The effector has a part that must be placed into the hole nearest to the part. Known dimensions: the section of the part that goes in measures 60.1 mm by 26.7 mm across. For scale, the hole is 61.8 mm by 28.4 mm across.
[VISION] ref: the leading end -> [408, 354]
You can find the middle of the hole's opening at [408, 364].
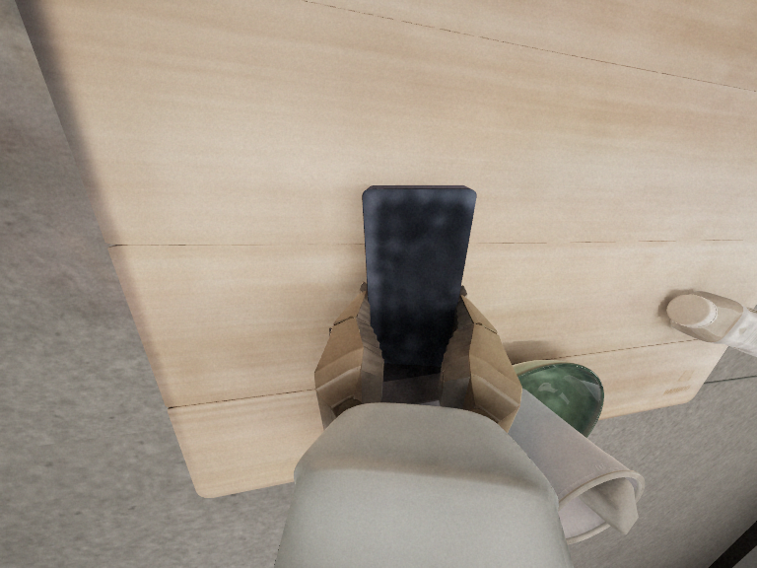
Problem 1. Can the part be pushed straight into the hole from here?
Not yet. Tilt the part's rear end 3° farther from the camera, pivoting on its leading end. Turn it 18° counterclockwise, as seen from its rear end. Shift the part 8 mm closer to the camera. Then slide it straight in.
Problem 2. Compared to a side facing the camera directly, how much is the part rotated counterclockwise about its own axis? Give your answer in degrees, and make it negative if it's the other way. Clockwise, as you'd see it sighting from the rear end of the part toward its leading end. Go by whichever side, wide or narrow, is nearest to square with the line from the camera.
3
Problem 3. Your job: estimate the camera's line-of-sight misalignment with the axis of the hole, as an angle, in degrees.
50°
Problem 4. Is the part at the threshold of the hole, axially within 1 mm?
No
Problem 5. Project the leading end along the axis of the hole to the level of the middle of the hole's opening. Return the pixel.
[408, 358]
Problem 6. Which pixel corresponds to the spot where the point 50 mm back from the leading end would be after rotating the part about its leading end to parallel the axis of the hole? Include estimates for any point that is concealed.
[412, 299]
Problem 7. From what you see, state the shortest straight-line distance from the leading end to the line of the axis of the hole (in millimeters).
8 mm
